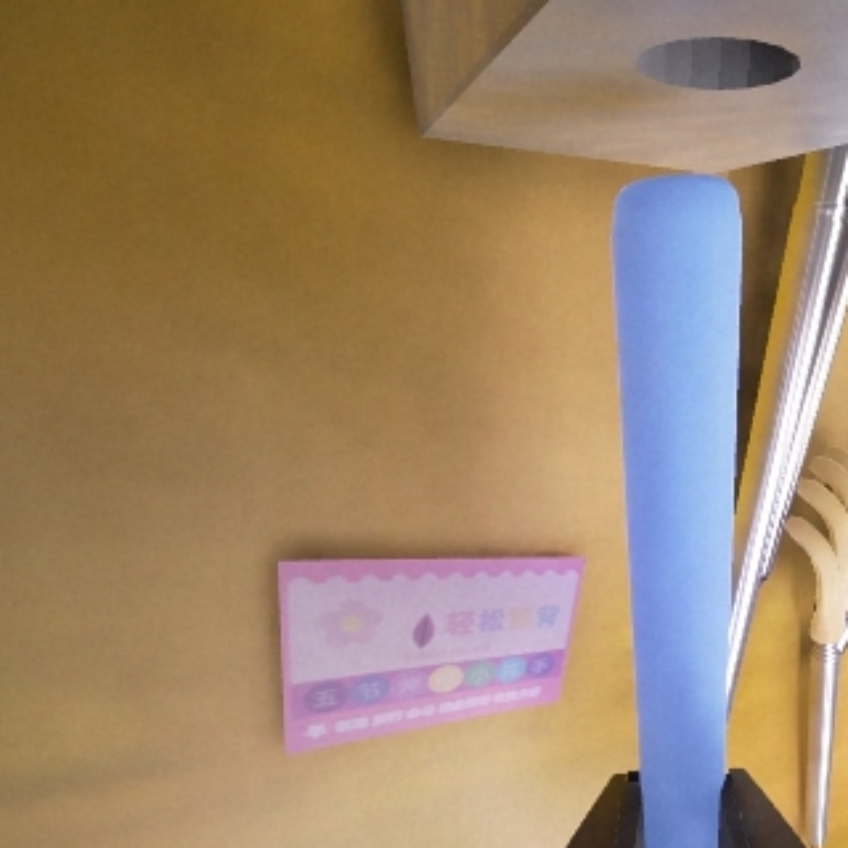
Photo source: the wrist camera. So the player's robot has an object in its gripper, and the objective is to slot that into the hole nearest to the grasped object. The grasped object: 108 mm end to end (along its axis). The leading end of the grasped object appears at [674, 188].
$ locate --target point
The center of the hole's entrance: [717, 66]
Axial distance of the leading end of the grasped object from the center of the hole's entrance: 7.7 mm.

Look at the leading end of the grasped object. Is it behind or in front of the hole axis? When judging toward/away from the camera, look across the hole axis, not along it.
Behind
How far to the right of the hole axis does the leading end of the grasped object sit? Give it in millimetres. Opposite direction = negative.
-3.1
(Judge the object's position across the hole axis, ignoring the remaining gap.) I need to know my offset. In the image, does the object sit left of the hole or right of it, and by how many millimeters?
Left of it, 3.1 mm
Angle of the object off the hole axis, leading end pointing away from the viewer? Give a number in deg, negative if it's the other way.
4
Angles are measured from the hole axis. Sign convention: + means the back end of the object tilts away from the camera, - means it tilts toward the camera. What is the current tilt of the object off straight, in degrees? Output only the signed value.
-4
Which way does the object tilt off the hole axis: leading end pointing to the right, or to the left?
Left
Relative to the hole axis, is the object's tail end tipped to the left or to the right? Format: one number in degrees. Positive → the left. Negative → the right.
-5
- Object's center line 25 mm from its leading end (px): [678, 459]
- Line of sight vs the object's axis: 79°
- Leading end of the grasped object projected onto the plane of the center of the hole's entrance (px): [680, 76]
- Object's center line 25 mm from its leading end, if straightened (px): [660, 455]
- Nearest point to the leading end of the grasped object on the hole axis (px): [708, 184]
